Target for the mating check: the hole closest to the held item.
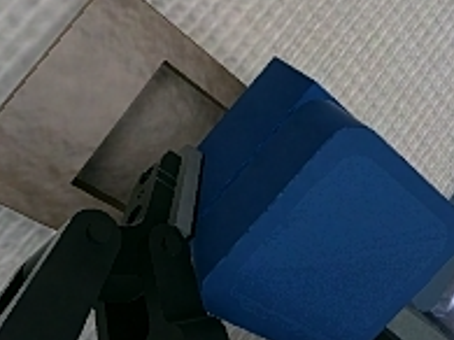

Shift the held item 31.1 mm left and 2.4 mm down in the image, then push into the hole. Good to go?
No. Tilt the held item's tail end 10° right and 12° up in the image, pivoting on its leading end. Then make that move, and guide it straight in.
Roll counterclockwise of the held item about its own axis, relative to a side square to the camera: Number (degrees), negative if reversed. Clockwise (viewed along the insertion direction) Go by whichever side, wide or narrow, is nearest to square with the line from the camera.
16
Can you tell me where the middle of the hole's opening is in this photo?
[180, 159]
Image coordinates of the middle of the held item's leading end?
[278, 164]
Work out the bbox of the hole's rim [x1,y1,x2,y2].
[69, 59, 268, 250]
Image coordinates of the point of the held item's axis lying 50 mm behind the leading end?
[333, 242]
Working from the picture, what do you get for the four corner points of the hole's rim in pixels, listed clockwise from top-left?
[164, 59], [268, 140], [193, 250], [69, 183]
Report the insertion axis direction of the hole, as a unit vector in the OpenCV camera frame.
[-0.44, -0.12, 0.89]
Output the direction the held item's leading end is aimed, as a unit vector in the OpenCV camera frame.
[-0.28, -0.33, 0.90]
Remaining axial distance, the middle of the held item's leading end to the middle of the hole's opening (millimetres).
Hard to tell from this far: about 28 to 46 mm. A closer look would settle it.
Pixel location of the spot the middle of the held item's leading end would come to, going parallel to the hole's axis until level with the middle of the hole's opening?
[243, 147]
